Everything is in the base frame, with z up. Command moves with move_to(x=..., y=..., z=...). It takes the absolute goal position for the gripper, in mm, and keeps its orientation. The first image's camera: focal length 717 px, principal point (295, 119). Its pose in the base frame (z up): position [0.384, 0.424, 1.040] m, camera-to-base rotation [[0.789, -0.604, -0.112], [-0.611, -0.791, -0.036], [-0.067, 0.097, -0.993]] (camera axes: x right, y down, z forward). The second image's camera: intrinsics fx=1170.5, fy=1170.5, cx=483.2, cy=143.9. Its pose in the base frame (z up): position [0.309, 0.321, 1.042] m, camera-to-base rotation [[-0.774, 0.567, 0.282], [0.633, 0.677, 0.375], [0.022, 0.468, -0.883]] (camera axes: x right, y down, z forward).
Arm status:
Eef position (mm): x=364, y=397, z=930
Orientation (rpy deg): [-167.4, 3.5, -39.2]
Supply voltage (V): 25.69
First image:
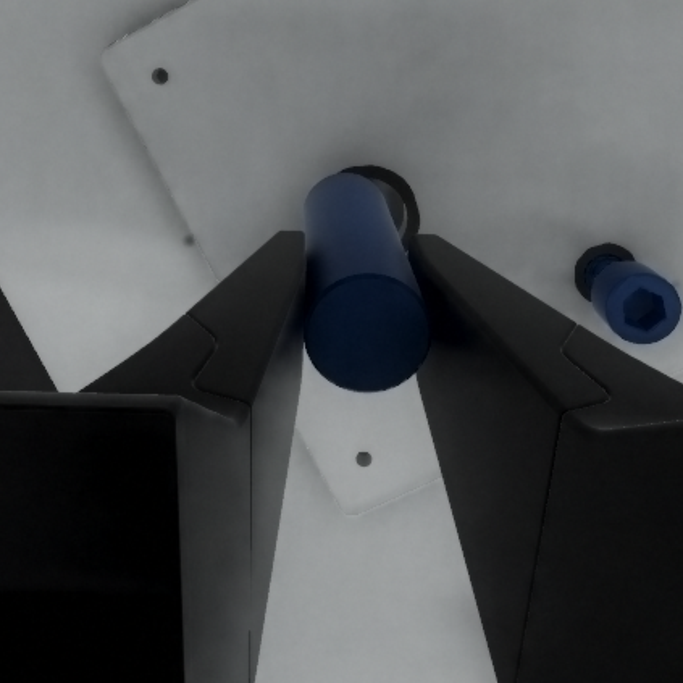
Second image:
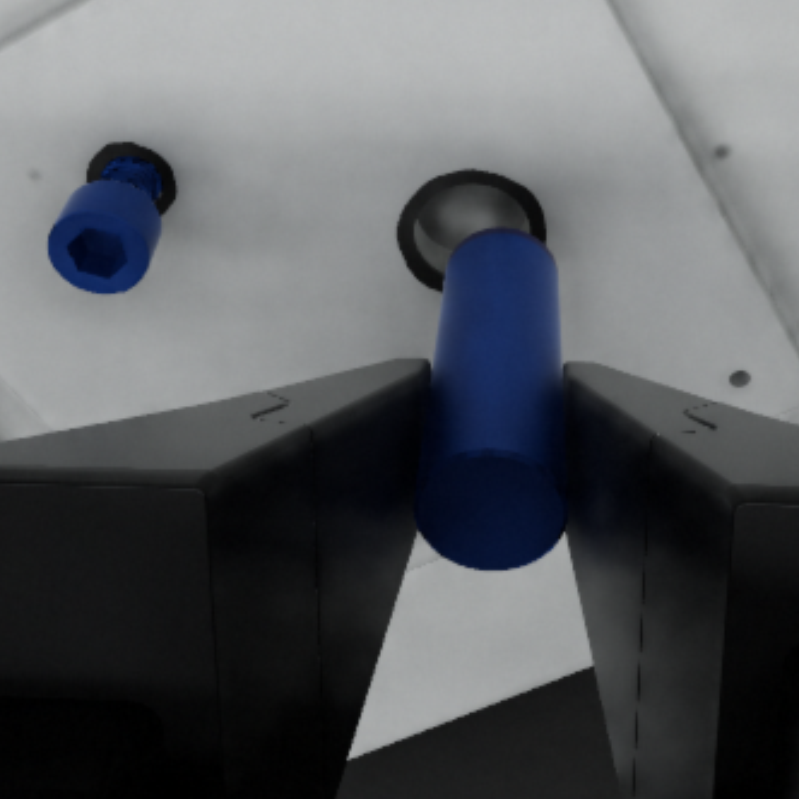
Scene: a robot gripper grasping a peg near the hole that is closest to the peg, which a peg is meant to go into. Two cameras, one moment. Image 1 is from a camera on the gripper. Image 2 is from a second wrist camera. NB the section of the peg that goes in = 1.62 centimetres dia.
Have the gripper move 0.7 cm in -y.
move_to(x=364, y=390, z=930)
